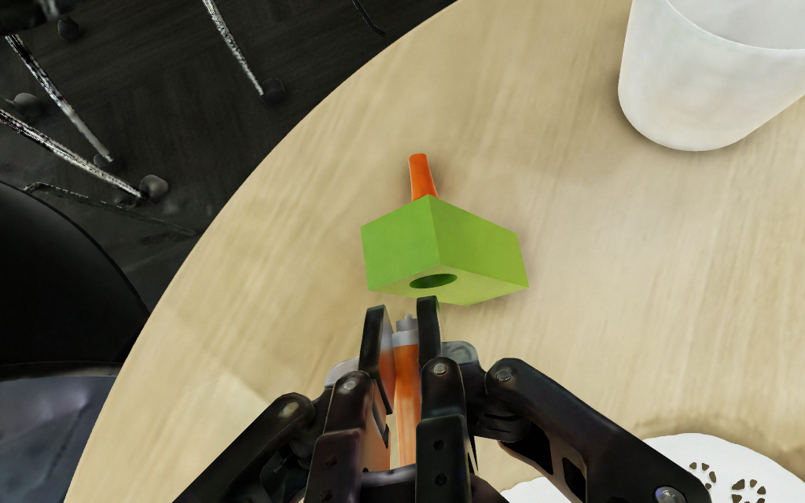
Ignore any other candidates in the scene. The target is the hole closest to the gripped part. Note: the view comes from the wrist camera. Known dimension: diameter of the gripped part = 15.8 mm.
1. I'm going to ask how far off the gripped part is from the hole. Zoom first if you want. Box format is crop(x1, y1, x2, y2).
crop(310, 230, 520, 440)
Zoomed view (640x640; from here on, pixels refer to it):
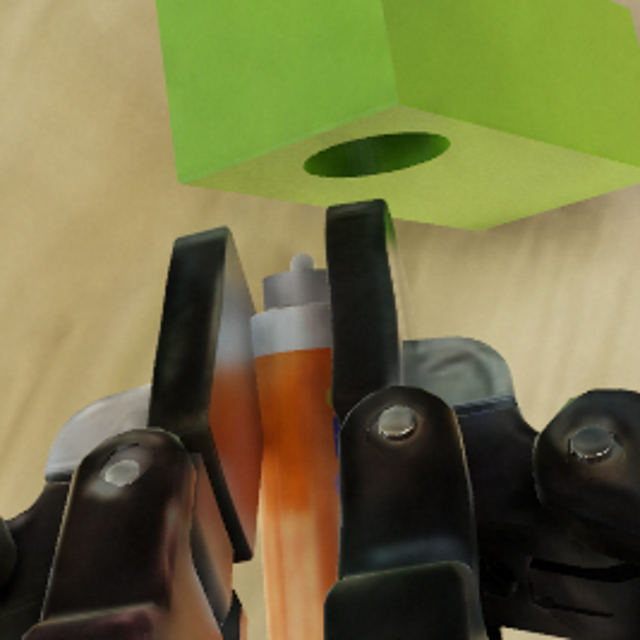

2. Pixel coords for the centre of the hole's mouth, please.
(376,155)

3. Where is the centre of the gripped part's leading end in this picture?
(301,253)

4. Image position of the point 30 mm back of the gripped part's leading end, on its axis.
(321,491)

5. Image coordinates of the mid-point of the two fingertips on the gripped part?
(297,278)

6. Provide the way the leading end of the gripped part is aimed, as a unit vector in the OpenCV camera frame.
[-0.08, -0.94, 0.32]

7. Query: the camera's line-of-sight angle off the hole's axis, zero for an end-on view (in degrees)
75°

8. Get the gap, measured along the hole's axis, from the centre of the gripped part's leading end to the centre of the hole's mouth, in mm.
11.1 mm

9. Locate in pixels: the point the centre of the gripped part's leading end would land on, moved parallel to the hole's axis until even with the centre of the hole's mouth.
(289,171)

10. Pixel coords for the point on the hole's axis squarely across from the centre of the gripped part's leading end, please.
(390,237)

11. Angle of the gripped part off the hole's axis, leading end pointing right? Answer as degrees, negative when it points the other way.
4

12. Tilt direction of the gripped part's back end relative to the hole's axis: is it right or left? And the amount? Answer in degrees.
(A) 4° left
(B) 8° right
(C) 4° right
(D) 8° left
A
